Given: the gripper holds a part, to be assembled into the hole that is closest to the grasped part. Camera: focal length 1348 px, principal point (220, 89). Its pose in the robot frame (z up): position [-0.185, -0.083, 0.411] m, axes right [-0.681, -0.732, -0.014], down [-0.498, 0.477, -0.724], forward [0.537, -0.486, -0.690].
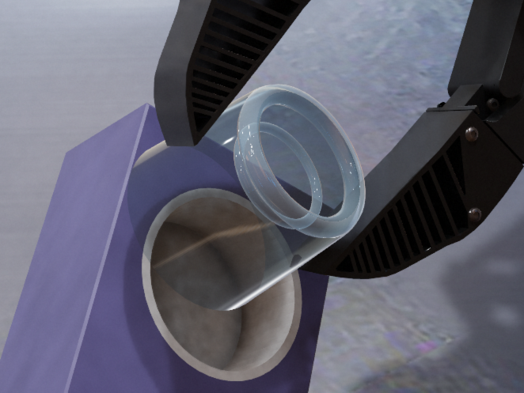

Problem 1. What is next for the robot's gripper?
Swing the part's rear end 6° down in the image and 11° towards the camera, pivoting on its leading end. Move the part 18 mm down in the image and 12 mm away from the camera. Then guide it straight in.
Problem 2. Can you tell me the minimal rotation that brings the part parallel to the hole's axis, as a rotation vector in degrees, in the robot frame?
[-9, -3, -8]
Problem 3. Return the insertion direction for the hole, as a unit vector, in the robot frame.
[0.62, 0.23, -0.75]
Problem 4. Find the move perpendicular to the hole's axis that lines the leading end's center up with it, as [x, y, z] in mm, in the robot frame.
[-13.9, -7.7, -13.9]
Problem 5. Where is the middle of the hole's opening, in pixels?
(224, 282)
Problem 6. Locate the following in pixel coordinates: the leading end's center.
(198, 225)
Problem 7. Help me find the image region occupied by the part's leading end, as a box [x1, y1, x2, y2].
[126, 144, 264, 310]
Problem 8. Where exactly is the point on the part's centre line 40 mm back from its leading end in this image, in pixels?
(299, 161)
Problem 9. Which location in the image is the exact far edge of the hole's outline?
(285, 254)
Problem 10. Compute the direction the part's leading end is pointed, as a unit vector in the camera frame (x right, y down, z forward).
[-0.66, 0.47, 0.59]
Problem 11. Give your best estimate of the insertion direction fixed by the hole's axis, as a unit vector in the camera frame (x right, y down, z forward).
[-0.58, 0.34, 0.74]
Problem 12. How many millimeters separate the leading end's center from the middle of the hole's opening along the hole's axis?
14 mm
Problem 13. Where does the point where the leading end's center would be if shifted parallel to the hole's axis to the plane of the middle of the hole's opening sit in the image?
(170, 238)
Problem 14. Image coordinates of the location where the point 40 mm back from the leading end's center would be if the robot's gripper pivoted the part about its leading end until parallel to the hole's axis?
(288, 182)
